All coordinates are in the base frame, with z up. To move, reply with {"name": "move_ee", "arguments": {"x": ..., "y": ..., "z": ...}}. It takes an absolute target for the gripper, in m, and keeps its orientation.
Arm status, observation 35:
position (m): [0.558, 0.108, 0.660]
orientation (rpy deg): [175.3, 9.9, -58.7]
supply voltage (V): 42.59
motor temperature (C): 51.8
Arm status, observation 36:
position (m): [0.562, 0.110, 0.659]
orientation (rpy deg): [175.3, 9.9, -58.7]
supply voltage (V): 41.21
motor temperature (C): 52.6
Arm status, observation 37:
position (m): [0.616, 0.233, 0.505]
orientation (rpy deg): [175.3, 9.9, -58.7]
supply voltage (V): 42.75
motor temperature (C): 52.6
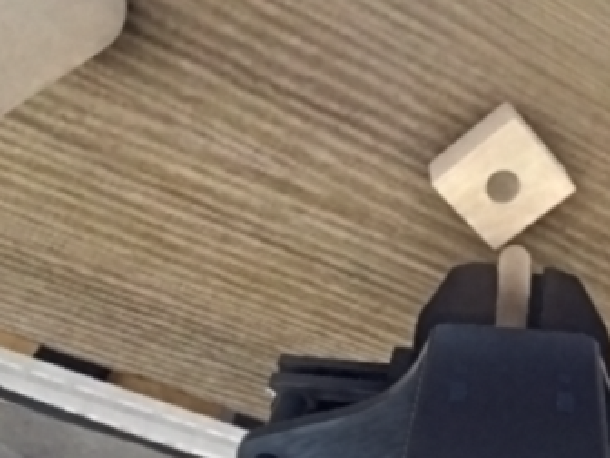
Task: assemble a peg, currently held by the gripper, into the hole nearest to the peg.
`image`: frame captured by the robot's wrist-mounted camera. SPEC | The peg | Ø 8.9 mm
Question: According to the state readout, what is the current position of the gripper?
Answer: [0.616, 0.233, 0.505]

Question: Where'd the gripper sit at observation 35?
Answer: [0.558, 0.108, 0.660]

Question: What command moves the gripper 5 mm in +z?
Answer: {"name": "move_ee", "arguments": {"x": 0.616, "y": 0.233, "z": 0.510}}
